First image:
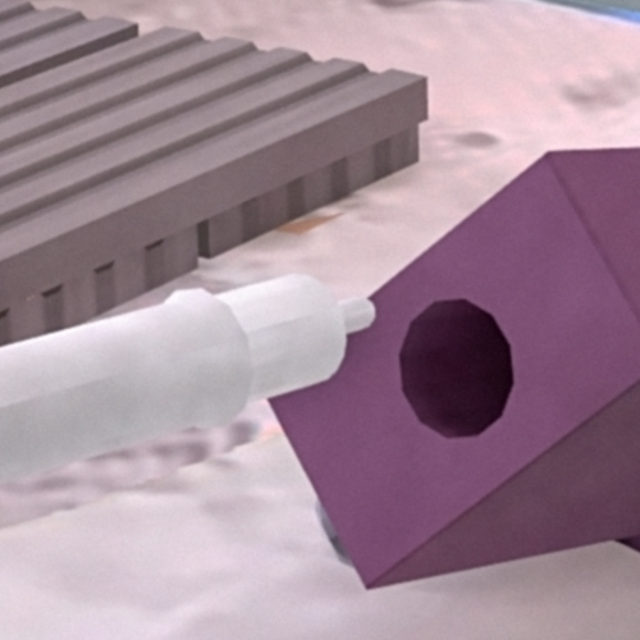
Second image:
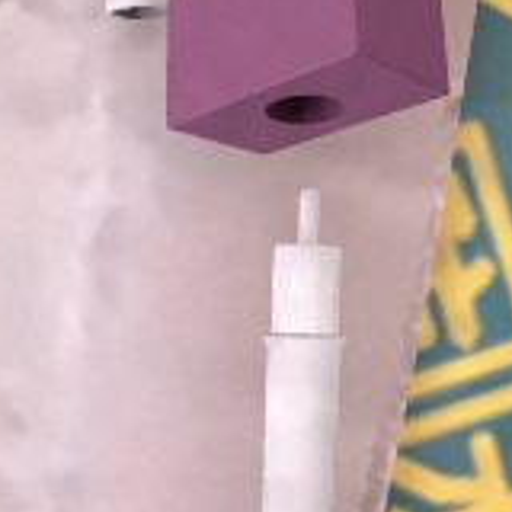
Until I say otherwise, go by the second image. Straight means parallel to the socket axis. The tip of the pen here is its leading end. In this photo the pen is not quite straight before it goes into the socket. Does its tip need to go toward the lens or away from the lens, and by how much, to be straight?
Away from the lens, 8°
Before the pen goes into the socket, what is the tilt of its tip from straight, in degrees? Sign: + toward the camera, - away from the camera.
+8°
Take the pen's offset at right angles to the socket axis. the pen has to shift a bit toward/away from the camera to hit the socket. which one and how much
away, 6.2 mm
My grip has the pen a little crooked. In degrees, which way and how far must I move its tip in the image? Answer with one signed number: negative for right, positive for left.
4°
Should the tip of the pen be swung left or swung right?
It should be swung left.
